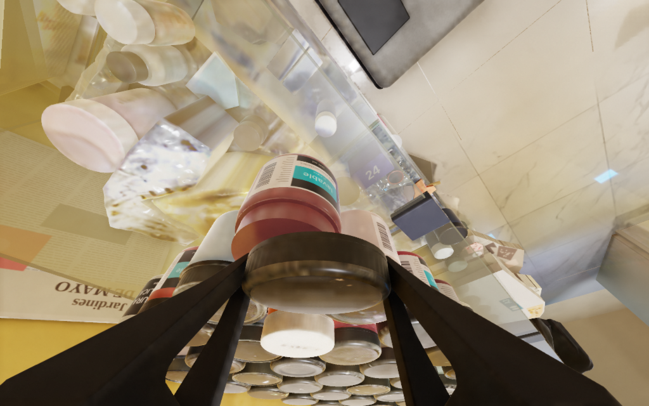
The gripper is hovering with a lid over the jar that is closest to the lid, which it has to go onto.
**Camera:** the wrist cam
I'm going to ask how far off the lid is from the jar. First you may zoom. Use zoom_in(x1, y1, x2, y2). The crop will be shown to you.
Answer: zoom_in(110, 46, 470, 406)
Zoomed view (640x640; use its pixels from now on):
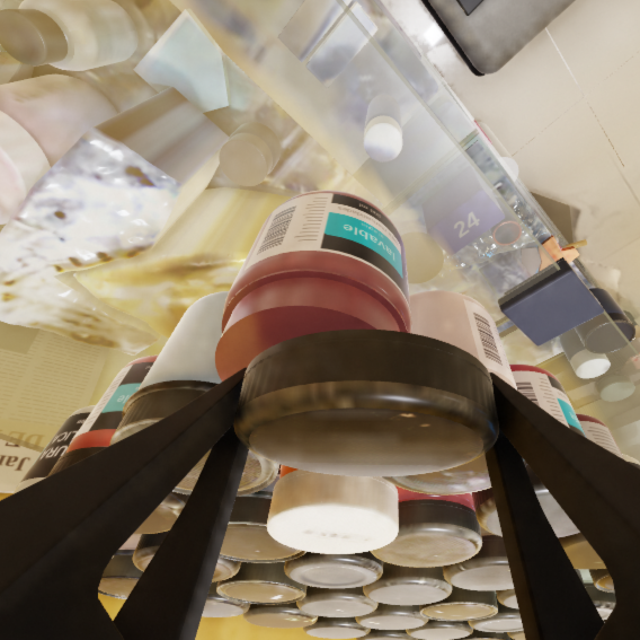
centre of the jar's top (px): [310, 374]
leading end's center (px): [368, 393]
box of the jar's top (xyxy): [214, 305, 403, 425]
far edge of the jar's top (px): [309, 425]
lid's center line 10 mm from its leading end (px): [367, 429]
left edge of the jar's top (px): [214, 366]
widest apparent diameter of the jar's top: 190 px
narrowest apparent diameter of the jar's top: 118 px
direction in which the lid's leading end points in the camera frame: [0.01, -0.77, 0.64]
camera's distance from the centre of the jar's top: 12.7 cm
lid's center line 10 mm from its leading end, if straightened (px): [367, 425]
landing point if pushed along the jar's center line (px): [369, 359]
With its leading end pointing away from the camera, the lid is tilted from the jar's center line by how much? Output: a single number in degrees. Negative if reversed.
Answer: -12
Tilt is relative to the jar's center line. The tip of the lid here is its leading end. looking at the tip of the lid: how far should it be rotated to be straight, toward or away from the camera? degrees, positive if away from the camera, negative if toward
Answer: +12°
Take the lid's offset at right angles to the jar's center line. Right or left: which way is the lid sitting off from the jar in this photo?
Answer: right
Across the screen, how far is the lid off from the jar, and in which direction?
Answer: 18 mm to the right
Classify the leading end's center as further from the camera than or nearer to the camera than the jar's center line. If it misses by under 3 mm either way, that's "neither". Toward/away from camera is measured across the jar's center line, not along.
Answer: nearer
